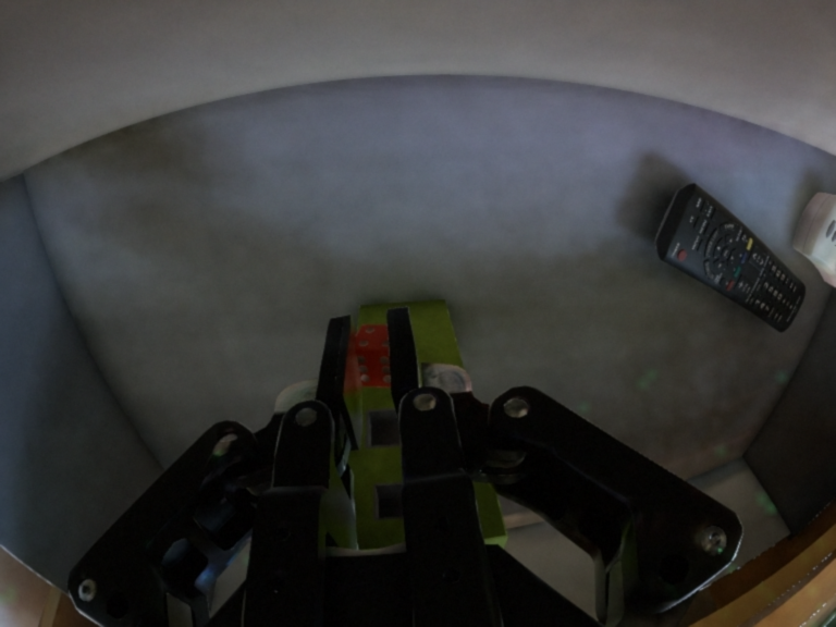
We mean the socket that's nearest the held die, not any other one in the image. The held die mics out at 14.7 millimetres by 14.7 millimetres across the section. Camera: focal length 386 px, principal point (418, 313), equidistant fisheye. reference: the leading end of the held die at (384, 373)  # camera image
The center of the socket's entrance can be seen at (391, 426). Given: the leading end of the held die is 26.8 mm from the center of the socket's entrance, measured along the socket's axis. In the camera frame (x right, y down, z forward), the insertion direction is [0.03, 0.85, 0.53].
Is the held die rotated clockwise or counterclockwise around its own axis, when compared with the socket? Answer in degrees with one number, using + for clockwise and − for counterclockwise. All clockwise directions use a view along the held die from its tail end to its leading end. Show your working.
Across its leading end, its midline runs from (362, 372) to (405, 374)
Matched to the socket, that would run from (362, 376) to (406, 370)
So it's rolled about 14° clockwise
Answer: 14
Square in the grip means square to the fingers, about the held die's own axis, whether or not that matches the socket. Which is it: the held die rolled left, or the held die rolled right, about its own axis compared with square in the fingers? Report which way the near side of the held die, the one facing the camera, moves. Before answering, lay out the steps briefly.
Across its leading end, its midline runs from (362, 372) to (405, 374)
Square in the fingers, that would run from (362, 376) to (406, 370)
So it's rolled about 15° left
Answer: Left
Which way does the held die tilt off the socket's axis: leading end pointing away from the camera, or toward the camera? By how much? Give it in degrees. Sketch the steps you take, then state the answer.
If it were straight, the held die would be seen about 50° from end-on
It's seen about 52° from end-on
Its tail end leans 52 - 50 = 2° away from the camera, so its leading end points toward the camera
Answer: 2° toward
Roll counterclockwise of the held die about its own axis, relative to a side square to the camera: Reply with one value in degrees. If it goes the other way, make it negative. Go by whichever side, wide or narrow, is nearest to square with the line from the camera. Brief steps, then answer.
Across its leading end, its midline runs from (362, 372) to (405, 374)
Square to the camera, that would run from (362, 377) to (406, 369)
So it's rolled about 21° clockwise
Answer: -21
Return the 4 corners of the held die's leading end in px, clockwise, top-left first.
(368, 359), (410, 360), (401, 389), (356, 386)
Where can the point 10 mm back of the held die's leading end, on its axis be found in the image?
(379, 348)
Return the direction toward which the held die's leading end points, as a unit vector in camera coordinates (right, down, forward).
[0.10, 0.86, 0.50]
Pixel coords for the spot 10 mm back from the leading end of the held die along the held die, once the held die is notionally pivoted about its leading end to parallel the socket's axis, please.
(381, 349)
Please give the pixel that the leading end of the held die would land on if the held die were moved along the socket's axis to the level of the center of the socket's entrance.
(390, 427)
